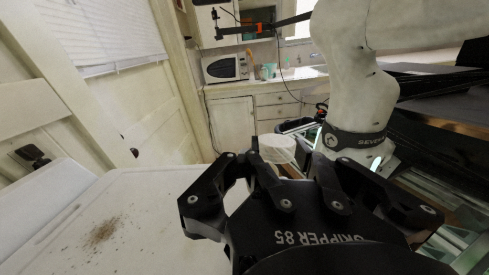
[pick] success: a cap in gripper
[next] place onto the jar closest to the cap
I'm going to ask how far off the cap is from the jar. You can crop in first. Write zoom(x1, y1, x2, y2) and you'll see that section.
zoom(230, 130, 330, 230)
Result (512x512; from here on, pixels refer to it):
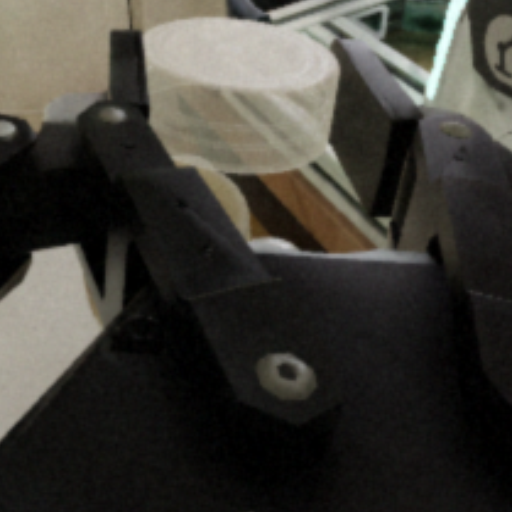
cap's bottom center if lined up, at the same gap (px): [159, 140]
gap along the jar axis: 22 mm
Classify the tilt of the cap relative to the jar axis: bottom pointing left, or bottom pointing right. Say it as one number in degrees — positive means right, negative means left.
-7.9
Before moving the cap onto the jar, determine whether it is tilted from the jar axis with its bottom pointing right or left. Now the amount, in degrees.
left, 7.9°
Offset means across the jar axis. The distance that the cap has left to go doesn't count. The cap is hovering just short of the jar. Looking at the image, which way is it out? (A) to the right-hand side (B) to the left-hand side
A
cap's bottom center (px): [227, 123]
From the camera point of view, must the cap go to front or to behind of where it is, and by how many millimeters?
To front, 5 mm
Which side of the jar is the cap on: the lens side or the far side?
the far side
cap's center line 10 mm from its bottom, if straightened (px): [226, 87]
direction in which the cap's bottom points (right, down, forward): [-0.03, 0.93, 0.36]
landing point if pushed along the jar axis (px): [228, 194]
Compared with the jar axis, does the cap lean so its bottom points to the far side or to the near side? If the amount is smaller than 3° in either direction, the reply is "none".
near side
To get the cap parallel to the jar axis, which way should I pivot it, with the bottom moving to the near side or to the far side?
far side
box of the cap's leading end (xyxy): [131, 82, 327, 174]
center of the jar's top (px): [165, 211]
